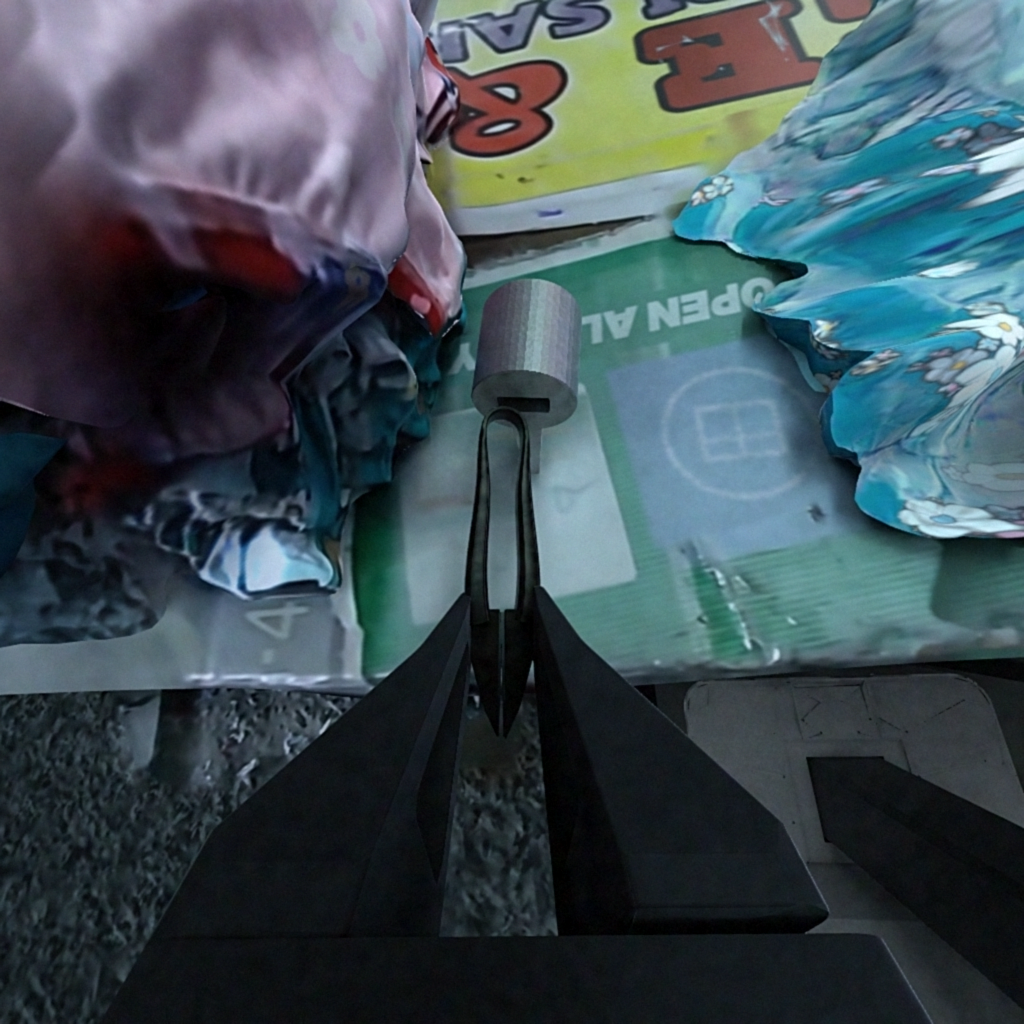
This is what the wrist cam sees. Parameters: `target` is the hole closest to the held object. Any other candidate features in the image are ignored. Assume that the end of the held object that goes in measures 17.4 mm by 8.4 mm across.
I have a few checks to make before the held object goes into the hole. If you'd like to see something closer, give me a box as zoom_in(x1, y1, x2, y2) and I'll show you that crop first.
zoom_in(420, 390, 620, 590)
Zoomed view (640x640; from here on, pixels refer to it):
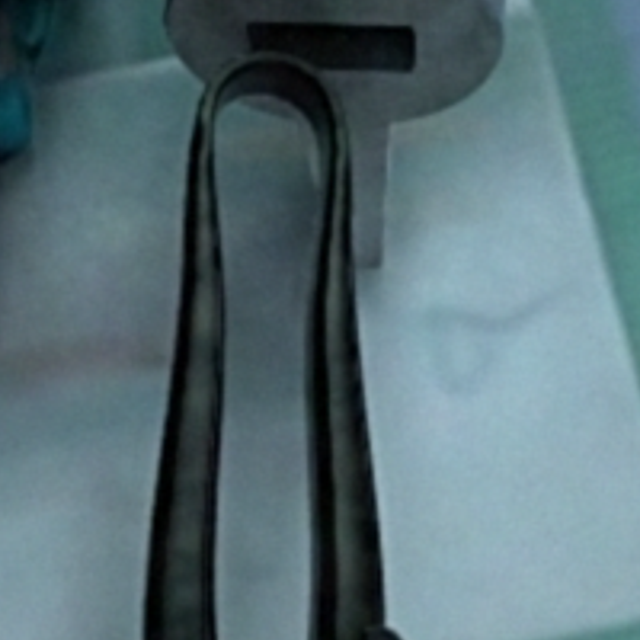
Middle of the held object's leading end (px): (268, 66)
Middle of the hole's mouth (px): (332, 47)
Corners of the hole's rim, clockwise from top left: (243, 21), (415, 25), (415, 72), (255, 67)
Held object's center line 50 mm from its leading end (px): (265, 508)
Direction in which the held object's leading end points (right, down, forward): [0.00, -0.97, 0.23]
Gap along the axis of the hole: 1.9 mm
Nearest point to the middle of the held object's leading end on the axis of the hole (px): (330, 63)
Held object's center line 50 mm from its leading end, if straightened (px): (219, 506)
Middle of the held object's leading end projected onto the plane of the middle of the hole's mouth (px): (270, 51)
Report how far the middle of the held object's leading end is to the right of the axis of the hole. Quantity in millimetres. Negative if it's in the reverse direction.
-6.9
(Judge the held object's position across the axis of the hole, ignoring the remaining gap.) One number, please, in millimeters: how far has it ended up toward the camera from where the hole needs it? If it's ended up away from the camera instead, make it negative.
-2.2 mm
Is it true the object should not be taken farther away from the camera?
Yes
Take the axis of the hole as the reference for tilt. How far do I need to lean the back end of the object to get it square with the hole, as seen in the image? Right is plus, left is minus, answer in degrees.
-5°
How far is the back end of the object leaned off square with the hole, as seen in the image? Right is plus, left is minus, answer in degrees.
5°
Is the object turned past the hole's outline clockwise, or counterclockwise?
clockwise
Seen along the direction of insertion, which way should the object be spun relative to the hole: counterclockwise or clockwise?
It should be spun counterclockwise.
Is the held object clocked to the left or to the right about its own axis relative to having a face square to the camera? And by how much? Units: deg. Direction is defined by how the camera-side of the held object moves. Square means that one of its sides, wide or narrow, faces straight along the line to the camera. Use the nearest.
Right, 9 degrees
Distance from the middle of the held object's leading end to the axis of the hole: 7.3 mm
